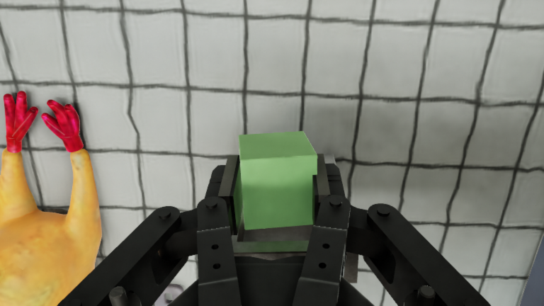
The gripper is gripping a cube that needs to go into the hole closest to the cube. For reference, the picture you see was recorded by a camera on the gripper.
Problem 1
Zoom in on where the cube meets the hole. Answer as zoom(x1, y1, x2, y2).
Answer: zoom(180, 110, 360, 290)
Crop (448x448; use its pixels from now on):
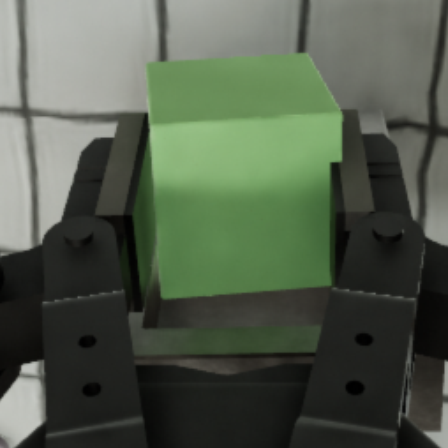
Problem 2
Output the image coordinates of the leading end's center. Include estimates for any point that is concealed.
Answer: (241, 247)
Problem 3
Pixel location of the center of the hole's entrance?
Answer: (241, 269)
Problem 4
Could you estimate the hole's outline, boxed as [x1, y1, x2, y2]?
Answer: [141, 217, 338, 329]
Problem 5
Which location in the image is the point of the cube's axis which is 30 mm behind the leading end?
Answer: (237, 111)
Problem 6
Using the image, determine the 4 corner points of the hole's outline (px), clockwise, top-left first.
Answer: (160, 221), (326, 217), (338, 325), (141, 329)
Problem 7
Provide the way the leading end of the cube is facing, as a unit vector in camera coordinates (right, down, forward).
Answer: [0.03, 0.94, 0.35]
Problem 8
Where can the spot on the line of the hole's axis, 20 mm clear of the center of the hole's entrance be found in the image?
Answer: (237, 186)
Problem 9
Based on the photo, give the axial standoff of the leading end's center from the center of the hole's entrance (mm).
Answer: 7.8 mm
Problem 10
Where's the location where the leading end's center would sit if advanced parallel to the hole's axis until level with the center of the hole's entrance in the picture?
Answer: (242, 279)
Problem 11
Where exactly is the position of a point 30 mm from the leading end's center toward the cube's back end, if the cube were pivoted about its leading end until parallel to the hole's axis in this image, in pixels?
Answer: (235, 115)
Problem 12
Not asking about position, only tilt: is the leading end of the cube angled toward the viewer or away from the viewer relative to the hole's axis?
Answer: Toward
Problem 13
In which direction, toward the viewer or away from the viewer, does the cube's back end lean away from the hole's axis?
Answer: Away
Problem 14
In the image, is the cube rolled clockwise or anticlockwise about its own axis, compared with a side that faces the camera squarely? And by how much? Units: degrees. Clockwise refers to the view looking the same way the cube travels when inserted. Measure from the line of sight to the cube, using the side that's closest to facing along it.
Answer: Anticlockwise, 5°
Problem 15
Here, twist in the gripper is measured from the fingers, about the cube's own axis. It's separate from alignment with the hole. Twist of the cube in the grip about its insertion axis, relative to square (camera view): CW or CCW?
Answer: CCW
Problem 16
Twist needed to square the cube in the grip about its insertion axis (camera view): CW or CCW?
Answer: CW
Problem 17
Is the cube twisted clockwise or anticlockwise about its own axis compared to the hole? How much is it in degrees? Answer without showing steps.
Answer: Anticlockwise, 7°
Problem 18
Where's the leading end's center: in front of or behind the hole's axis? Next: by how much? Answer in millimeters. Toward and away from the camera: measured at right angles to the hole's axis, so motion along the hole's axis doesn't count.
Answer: In front, 3.9 mm
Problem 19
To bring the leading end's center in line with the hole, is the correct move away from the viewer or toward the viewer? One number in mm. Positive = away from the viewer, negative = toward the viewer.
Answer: 3.9
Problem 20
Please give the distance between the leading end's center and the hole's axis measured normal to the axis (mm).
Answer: 3.9 mm
